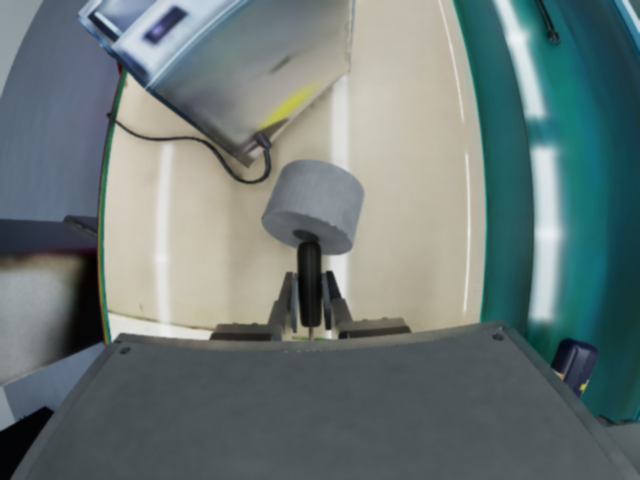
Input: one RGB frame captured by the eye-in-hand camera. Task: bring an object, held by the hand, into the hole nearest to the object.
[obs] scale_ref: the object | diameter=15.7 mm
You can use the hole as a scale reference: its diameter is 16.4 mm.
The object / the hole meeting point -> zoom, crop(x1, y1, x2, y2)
crop(230, 210, 340, 320)
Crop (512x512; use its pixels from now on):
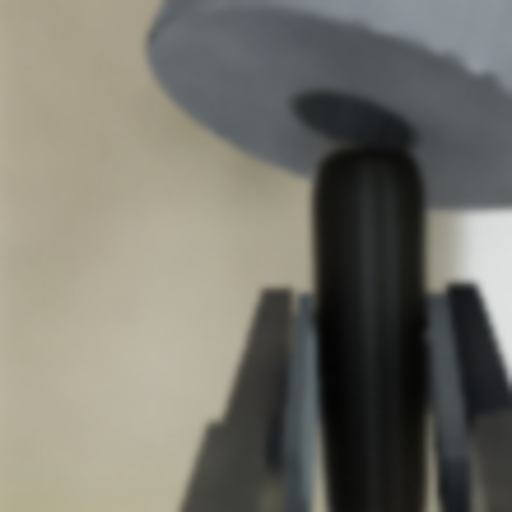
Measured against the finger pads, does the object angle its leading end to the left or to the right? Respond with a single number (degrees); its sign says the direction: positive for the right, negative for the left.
1
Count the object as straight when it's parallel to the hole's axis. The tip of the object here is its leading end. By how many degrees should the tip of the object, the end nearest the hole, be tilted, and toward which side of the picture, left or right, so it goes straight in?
18° to the right
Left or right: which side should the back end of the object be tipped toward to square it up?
Left
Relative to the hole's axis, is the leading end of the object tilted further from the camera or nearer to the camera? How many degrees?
11 degrees nearer
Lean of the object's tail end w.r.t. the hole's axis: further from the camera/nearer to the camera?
Further
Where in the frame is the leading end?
[366, 151]
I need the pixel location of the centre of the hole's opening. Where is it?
[353, 122]
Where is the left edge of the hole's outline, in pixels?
[295, 103]
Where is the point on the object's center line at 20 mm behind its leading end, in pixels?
[370, 297]
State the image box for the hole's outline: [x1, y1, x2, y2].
[295, 93, 413, 149]
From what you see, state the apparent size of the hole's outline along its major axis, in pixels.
123
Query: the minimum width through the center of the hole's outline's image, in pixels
45
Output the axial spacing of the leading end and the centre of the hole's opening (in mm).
2.7
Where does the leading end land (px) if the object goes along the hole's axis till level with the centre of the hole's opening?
[372, 133]
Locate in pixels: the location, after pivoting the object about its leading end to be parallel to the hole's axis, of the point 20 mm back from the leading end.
[325, 287]
